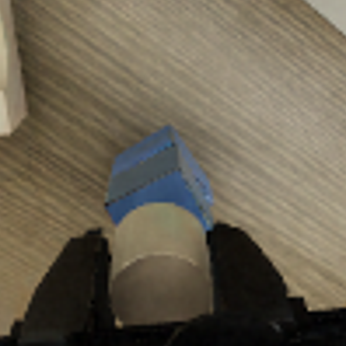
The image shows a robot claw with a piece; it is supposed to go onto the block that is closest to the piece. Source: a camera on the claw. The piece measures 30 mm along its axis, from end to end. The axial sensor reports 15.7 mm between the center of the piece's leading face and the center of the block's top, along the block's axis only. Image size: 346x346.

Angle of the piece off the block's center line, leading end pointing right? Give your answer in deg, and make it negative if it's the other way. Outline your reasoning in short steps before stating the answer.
Leading end at [160, 243]
30 mm back along its center line: [161, 298]
If it were straight, that would be at [161, 289]
The difference has a component of 0.1 px left
At about 3.67 px/mm, that's 0.1 / 3.67 = 0.0 mm
Its back end leans asin(0.0 / 30) = 0° that way
So: 0
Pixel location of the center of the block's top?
[160, 223]
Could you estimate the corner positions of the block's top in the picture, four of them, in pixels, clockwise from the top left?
[100, 206], [179, 166], [219, 239], [143, 275]
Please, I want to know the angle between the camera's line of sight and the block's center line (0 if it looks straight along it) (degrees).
23
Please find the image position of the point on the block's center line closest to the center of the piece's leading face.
[161, 242]
